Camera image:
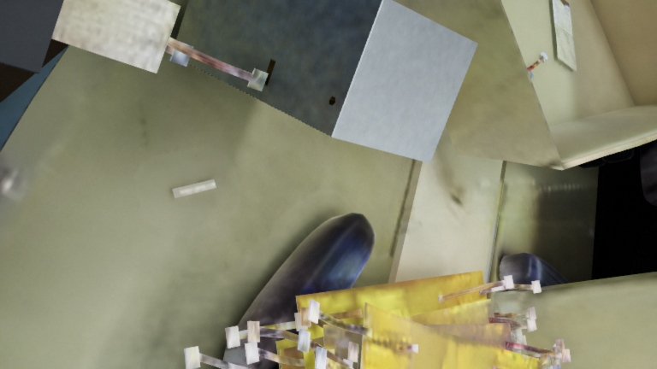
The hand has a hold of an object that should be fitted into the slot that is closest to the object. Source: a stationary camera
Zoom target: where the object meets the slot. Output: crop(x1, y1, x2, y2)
crop(190, 10, 310, 130)
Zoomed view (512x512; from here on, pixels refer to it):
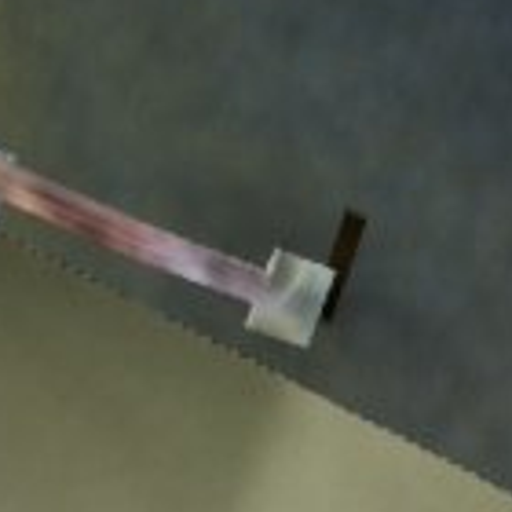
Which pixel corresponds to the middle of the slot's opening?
(338, 267)
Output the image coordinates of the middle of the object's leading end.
(318, 308)
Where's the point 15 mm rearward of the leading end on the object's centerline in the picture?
(180, 254)
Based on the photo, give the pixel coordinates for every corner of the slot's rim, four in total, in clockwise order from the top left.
(346, 211), (366, 220), (330, 322), (310, 313)
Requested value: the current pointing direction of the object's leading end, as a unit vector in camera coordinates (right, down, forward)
[0.69, 0.19, 0.69]
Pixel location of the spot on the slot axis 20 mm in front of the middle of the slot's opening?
(148, 204)
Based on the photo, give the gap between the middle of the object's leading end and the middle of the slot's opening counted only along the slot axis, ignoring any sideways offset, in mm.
0.9 mm
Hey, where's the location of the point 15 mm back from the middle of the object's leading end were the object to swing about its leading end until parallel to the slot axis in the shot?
(177, 264)
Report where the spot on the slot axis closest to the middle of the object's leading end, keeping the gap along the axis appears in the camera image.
(330, 264)
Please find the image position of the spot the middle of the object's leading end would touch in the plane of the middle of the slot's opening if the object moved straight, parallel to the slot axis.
(326, 311)
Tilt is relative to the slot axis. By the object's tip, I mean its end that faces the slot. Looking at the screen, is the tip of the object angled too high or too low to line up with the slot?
Too low
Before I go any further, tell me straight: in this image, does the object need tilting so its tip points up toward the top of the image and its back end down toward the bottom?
Yes
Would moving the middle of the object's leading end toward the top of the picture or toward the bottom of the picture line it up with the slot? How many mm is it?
up, 3.9 mm
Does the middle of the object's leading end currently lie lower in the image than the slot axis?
yes
